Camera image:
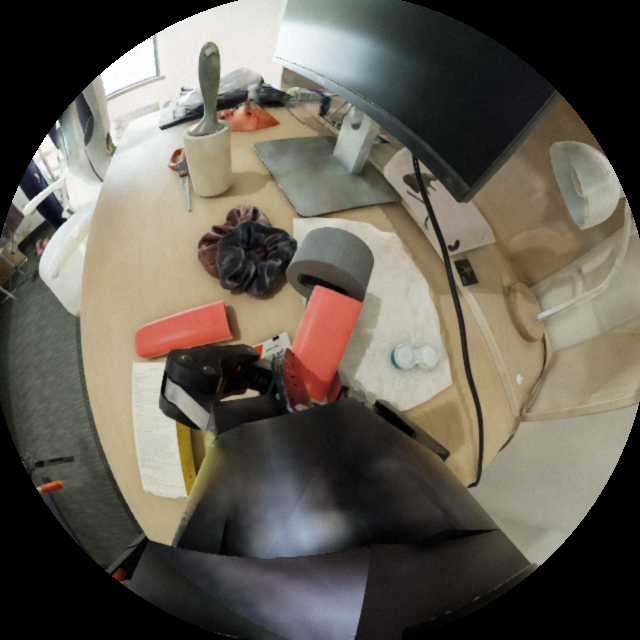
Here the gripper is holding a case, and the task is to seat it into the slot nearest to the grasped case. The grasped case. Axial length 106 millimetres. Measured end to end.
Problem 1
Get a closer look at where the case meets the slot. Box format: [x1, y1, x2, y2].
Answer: [250, 270, 410, 430]
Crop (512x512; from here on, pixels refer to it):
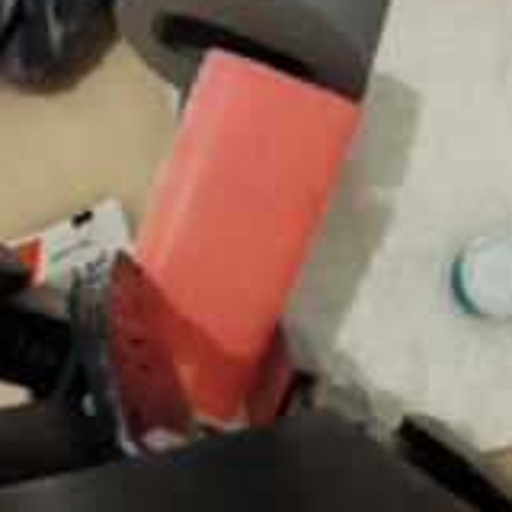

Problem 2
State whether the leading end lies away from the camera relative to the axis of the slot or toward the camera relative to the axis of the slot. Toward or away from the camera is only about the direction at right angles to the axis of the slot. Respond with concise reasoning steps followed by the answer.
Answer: Leading end at (285, 82), slot at (237, 56)
Gap along the axis ≈ 4.6 mm
Pushed straight in, it lands at (290, 68)
Its miss has a component of 8.6 px toward the camera
Scale that way ≈ 1.97 px/mm
Offset = 8.6 / 1.97 = 4.4 mm
=> toward

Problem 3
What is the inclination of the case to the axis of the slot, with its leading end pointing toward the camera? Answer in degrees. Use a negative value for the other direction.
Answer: 13

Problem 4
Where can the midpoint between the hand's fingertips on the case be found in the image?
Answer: (194, 323)

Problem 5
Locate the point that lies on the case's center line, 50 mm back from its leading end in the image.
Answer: (211, 269)

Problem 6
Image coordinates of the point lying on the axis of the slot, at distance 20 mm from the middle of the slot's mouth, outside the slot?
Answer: (211, 121)

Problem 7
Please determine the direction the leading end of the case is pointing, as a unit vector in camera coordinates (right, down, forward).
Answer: [0.37, -0.91, 0.16]

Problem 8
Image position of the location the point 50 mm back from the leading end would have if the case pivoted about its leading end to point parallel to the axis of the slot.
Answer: (219, 265)

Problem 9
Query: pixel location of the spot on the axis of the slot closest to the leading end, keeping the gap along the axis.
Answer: (231, 71)

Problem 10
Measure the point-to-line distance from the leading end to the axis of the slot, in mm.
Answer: 14.5 mm
